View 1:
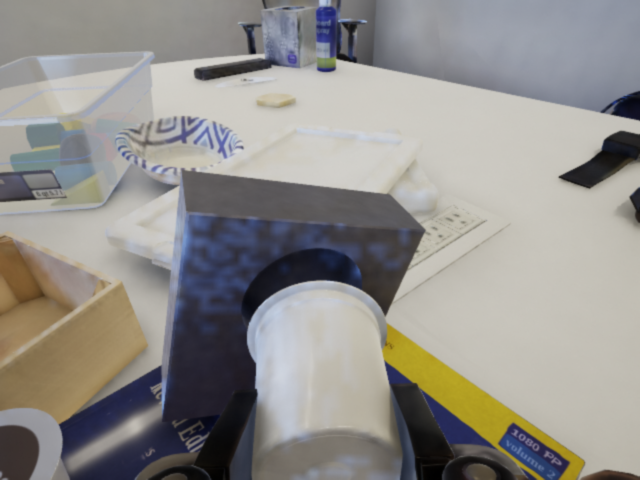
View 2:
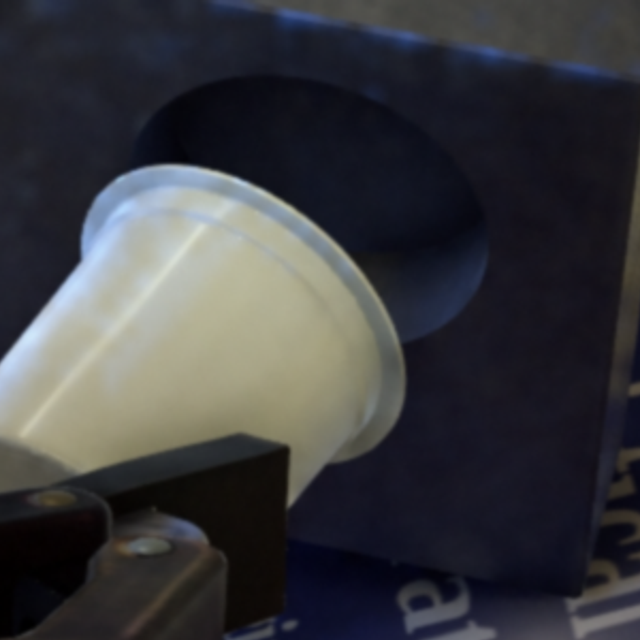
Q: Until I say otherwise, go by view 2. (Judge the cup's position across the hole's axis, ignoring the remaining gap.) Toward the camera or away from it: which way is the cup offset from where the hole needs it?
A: Toward
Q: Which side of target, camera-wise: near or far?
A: Near.
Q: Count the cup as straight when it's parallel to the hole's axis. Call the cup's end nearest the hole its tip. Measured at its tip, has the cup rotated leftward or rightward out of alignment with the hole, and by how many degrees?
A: Rightward, 15°
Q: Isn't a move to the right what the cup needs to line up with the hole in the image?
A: Yes
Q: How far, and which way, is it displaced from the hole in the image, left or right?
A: 3 mm left
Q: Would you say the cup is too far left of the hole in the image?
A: Yes
